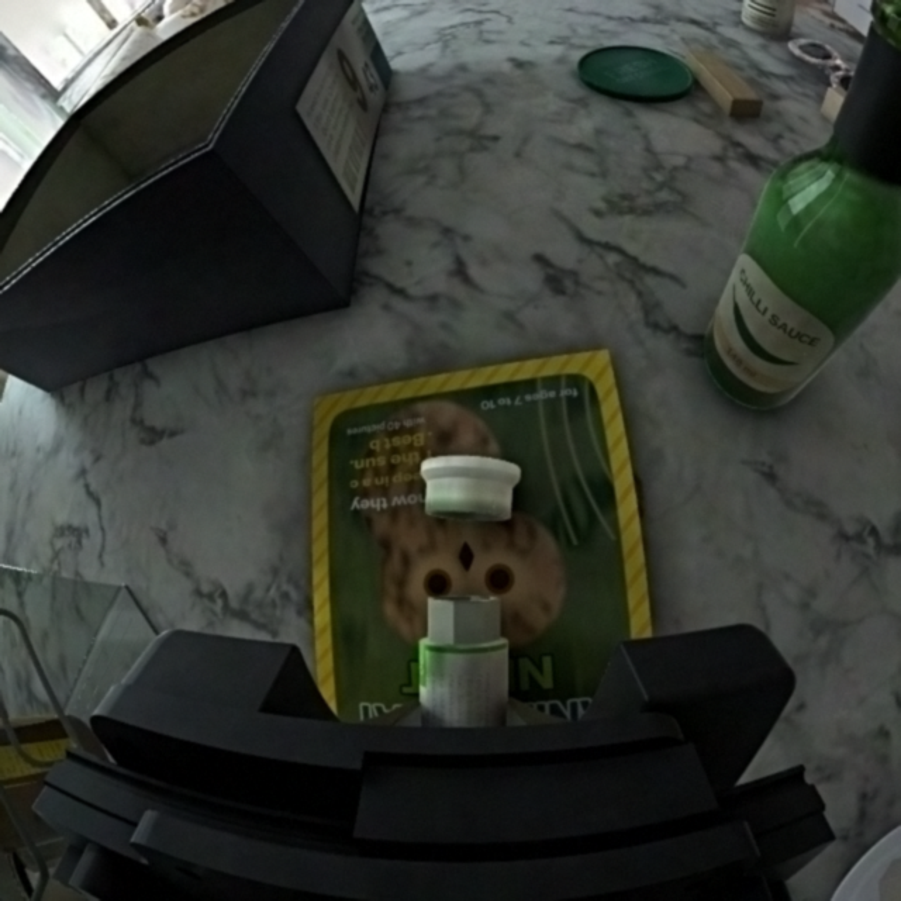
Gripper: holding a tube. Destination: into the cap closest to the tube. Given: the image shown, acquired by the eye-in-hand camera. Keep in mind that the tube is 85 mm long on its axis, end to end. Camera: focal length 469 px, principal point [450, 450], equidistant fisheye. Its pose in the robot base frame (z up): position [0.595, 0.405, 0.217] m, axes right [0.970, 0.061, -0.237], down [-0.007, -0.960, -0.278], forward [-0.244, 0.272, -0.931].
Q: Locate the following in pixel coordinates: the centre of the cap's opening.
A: [467, 516]
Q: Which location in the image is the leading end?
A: [463, 598]
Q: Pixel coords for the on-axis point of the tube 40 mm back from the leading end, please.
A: [463, 715]
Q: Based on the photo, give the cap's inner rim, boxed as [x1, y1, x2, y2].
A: [430, 511, 504, 520]
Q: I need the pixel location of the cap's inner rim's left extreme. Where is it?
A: [429, 513]
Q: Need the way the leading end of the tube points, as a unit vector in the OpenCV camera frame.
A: [0.00, -0.97, 0.24]
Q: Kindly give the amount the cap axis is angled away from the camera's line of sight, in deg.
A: 84°
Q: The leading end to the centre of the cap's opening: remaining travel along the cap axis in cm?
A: 2.7 cm
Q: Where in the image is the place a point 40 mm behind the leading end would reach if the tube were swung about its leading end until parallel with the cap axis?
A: [454, 715]
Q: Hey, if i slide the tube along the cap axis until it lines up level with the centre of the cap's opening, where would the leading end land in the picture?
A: [469, 514]
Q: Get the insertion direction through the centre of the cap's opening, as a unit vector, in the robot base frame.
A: [0.02, 1.00, 0.03]
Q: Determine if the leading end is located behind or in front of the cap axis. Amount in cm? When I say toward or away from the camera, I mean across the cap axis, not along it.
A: Can't tell exactly from this view: probably between 1.5 cm in front and 0.4 cm behind. A closer look or another angle would help.
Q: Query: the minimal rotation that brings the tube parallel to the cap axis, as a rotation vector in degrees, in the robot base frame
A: [-1, 0, -4]
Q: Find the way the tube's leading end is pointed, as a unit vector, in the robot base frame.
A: [-0.05, 1.00, 0.04]
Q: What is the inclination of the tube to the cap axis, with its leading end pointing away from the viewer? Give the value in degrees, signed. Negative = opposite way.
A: 0
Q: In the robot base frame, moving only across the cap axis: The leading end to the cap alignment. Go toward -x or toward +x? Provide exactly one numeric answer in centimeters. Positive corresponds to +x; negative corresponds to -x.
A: -0.1
